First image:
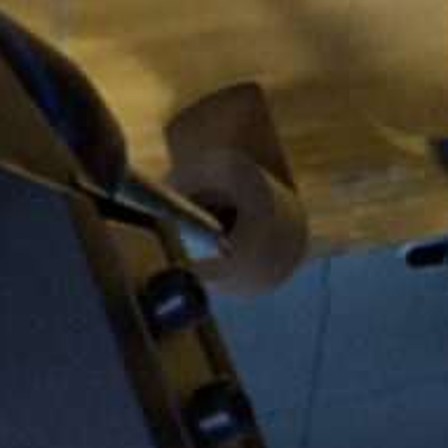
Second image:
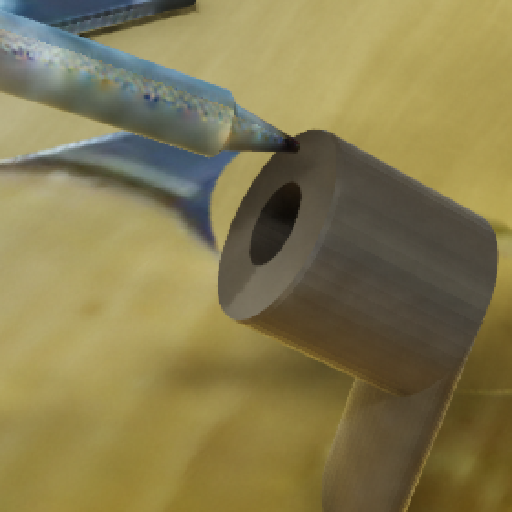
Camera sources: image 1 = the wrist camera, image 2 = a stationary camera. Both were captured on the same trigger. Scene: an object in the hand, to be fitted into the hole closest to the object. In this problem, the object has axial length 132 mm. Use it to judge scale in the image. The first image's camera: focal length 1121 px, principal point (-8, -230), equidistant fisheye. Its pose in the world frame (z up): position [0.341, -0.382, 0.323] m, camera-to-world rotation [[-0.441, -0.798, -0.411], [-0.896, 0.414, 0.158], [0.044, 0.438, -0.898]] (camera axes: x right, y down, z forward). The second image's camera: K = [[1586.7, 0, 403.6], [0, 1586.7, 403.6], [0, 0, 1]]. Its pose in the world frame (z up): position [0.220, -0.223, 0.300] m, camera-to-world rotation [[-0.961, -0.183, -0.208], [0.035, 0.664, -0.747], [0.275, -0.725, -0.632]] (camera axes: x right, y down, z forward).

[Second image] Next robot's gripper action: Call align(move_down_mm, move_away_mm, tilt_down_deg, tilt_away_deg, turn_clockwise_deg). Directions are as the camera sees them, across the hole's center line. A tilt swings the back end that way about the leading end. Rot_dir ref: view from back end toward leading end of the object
align(8.0, 2.5, -12, 1, 0)
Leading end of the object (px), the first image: (229, 253)
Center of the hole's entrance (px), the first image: (208, 214)
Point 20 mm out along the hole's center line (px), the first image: (161, 187)
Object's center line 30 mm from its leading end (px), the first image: (123, 194)
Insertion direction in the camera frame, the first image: [0.49, 0.53, 0.69]
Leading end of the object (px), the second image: (299, 147)
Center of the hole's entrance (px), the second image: (274, 223)
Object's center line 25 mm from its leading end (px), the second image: (59, 80)
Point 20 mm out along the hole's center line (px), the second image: (103, 136)
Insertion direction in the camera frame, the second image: [0.78, 0.36, 0.51]
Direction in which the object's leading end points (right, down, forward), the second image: [0.85, 0.17, 0.50]
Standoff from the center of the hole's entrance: 2.4 mm
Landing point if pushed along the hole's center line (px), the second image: (319, 158)
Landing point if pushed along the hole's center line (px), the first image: (234, 255)
